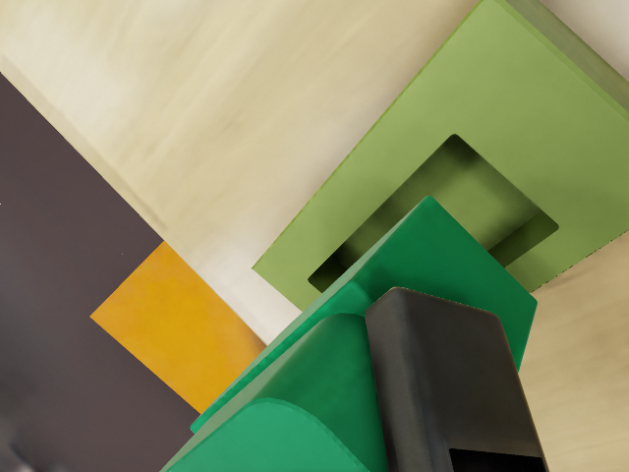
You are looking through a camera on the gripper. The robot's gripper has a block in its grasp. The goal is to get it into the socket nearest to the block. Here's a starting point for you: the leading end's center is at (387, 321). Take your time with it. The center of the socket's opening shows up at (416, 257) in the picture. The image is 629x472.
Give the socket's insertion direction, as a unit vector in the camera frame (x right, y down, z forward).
[0.38, -0.49, 0.79]

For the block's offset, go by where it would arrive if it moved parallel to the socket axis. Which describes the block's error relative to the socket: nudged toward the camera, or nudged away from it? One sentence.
It's nudged away from the camera.

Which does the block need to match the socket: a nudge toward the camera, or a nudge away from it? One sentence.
It needs a nudge toward the camera.

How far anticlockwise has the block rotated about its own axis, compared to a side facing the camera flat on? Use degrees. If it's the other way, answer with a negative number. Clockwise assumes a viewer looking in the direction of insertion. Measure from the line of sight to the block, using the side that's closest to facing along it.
-13.5

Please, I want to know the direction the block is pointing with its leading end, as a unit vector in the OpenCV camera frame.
[0.48, -0.40, 0.78]

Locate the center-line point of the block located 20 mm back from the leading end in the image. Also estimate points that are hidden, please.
(352, 372)

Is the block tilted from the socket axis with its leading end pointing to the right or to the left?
right

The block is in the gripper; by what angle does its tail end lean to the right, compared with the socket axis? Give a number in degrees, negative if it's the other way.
-7.4

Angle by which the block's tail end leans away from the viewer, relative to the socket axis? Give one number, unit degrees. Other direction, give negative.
-2.6

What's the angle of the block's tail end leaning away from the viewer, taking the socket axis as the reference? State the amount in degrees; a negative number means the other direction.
-2.6

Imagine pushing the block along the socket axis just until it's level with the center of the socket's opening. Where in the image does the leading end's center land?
(411, 264)
